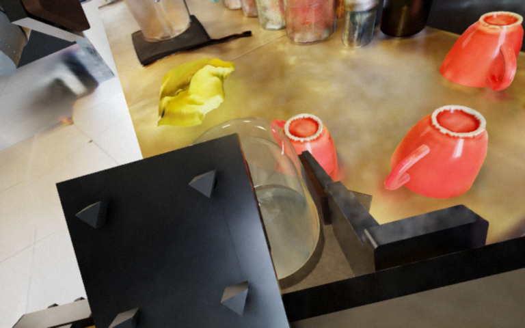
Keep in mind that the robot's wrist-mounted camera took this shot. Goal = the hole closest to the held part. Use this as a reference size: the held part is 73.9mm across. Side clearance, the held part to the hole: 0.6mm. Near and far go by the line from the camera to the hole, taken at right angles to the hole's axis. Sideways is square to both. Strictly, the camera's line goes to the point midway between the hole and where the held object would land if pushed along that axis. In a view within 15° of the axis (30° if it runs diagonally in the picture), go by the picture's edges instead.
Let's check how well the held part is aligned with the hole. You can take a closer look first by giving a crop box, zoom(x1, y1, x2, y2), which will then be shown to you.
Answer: zoom(160, 138, 350, 328)
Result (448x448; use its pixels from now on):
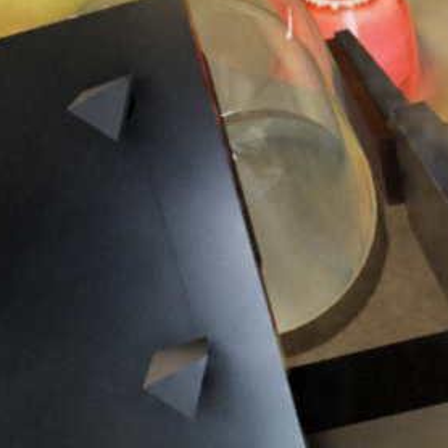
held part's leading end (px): x=252, y=206
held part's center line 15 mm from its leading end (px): x=241, y=185
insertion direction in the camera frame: [0.20, 0.61, 0.77]
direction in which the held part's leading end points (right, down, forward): [0.21, 0.61, 0.76]
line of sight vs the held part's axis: 26 degrees
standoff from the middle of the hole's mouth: 3 mm
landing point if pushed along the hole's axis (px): x=254, y=210
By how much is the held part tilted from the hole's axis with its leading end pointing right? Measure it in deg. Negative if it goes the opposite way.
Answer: 1
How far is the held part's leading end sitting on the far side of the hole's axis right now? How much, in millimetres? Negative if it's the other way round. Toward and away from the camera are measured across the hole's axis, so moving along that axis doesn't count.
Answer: 5
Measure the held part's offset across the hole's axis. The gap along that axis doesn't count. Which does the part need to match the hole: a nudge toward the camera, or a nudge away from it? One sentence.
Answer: It needs a nudge toward the camera.
